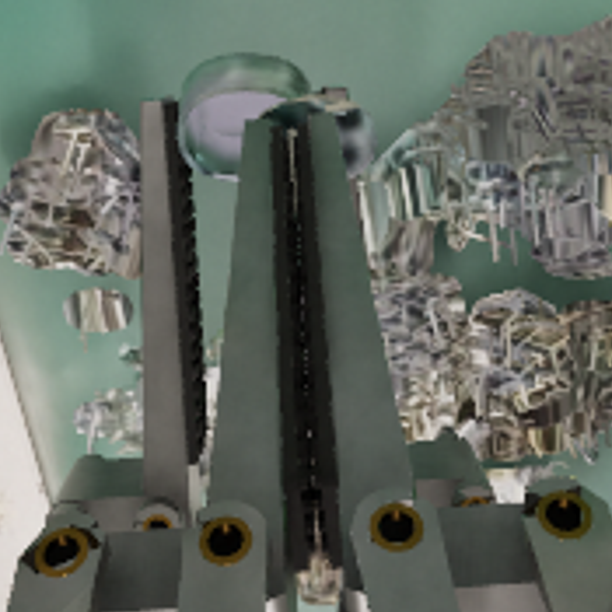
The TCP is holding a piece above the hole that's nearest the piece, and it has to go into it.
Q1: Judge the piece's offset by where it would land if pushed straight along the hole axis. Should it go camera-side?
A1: No.
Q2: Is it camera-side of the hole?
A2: Yes.
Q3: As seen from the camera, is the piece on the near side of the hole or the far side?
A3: near
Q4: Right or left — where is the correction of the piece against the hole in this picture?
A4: Left
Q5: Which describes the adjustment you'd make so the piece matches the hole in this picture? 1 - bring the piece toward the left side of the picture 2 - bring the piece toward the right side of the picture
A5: 1
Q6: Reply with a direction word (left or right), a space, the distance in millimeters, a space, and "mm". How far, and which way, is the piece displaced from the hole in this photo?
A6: right 13 mm
